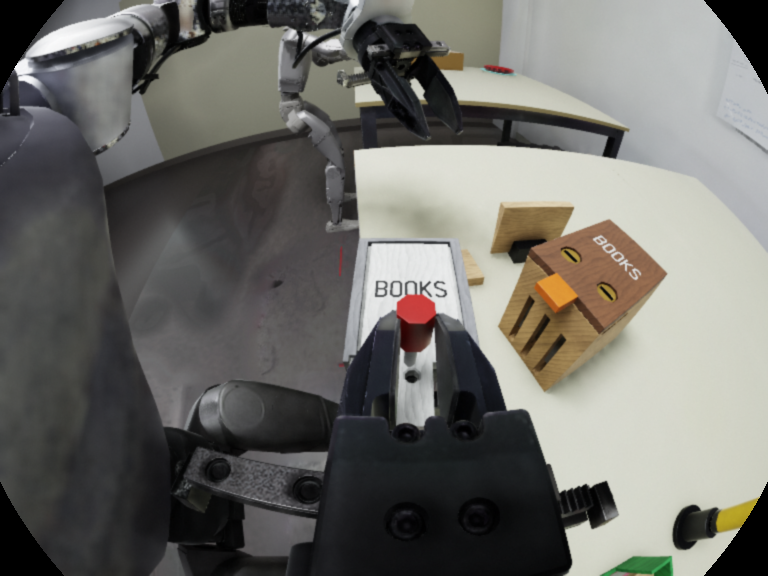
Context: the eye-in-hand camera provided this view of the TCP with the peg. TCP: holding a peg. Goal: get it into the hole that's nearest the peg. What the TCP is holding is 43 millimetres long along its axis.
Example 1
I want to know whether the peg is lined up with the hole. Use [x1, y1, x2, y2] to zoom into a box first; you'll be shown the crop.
[350, 320, 450, 420]
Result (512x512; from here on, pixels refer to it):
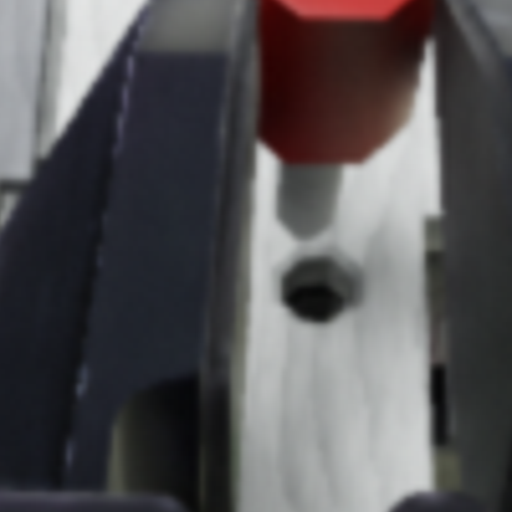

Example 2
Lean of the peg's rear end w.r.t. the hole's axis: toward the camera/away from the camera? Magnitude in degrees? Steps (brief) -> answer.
Lower end at (303, 229)
30 mm back along its center line: (327, 43)
If it were straight, that would be at (315, 64)
The difference has a component of 22.0 px away from the camera
At about 10.34 px/mm, that's 22.0 / 10.34 = 2.1 mm
Its rear end leans asin(2.1 / 30) = 4° that way, so its lower end points toward the camera
=> away, 4°

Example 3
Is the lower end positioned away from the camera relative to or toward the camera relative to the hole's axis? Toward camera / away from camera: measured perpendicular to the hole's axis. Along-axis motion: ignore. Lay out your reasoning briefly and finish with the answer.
Lower end at (303, 229), hole at (317, 285)
Gap along the axis ≈ 7.4 mm
Pushed straight in, it lands at (301, 261)
Its miss has a component of 22.4 px away from the camera
Scale that way ≈ 8.91 px/mm
Offset = 22.4 / 8.91 = 2.5 mm
=> away

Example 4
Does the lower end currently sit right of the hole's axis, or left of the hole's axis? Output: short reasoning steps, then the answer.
Lower end at (303, 229), hole at (317, 285)
Gap along the axis ≈ 7.4 mm
Pushed straight in, it lands at (301, 261)
Its miss has a component of 18.5 px left
Scale that way ≈ 9.92 px/mm
Offset = 18.5 / 9.92 = 1.9 mm
=> left
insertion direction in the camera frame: [0.04, 0.66, 0.75]
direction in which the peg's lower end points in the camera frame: [0.00, 0.71, 0.71]
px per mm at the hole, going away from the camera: 9.0
